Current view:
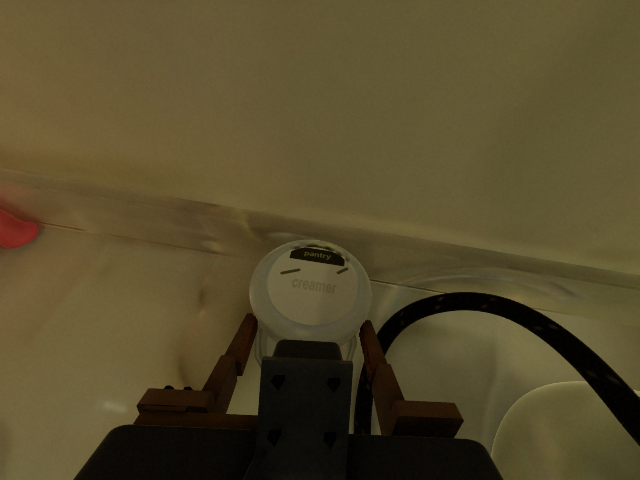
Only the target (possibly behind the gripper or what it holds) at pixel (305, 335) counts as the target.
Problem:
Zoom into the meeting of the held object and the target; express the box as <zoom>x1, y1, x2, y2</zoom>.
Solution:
<zoom>190, 190, 480, 480</zoom>
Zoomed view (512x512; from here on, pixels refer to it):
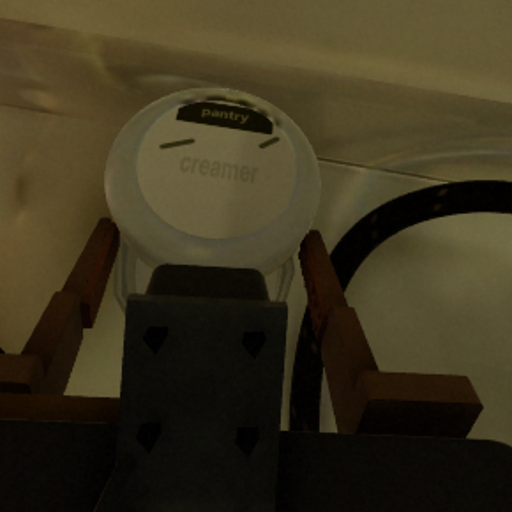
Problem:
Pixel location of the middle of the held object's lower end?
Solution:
[214, 182]
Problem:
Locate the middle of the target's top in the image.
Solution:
[204, 256]
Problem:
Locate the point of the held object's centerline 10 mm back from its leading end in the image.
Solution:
[215, 170]
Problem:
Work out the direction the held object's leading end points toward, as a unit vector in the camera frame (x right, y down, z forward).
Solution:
[-0.07, 0.67, 0.74]
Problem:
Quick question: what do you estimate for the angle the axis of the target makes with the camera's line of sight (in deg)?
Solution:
8
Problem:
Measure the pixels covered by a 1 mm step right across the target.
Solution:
2.2
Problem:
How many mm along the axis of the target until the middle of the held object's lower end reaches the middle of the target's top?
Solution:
Unclear from nearly end-on: about 11 to 32 mm. A side view would help.
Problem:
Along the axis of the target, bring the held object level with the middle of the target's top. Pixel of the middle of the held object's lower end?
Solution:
[213, 194]
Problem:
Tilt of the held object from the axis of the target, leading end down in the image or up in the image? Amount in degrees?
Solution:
11 degrees down
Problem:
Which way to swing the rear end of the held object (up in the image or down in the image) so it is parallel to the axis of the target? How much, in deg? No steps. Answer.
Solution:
11 degrees down
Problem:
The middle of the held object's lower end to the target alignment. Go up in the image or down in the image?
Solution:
down
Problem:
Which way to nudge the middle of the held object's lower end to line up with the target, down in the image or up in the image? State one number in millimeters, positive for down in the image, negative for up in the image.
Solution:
28.0
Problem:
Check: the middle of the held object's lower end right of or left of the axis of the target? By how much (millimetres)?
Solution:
3.5 mm right
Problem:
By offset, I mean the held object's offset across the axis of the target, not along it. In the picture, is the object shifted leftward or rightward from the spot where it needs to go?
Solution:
It's shifted rightward.
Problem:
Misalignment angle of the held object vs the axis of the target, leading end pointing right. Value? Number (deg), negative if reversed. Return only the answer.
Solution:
-1
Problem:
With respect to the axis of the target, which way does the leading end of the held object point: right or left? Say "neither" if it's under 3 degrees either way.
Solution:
neither
